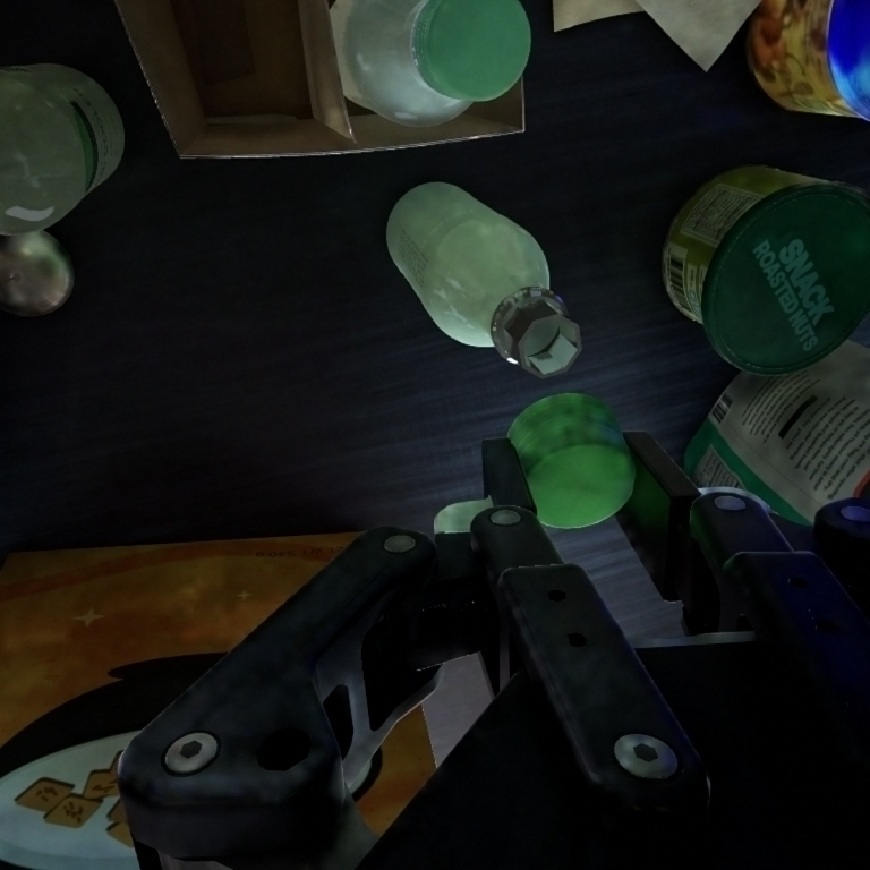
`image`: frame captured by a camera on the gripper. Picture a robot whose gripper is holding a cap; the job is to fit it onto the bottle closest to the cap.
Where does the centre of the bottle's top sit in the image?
(550, 346)
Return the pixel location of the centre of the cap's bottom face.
(560, 435)
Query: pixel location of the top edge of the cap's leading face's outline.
(567, 389)
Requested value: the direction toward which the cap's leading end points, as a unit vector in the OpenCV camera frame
[-0.07, -0.62, 0.78]
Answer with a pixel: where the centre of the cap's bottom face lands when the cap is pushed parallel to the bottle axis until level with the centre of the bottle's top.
(492, 350)
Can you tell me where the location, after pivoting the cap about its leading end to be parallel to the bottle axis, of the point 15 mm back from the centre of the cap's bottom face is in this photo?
(586, 467)
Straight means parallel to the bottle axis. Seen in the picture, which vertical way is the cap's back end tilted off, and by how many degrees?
Down, 11°
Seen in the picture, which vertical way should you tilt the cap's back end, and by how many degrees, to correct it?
Up, 11°
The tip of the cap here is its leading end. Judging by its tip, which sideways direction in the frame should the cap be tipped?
Left
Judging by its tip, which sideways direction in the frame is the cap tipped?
Right
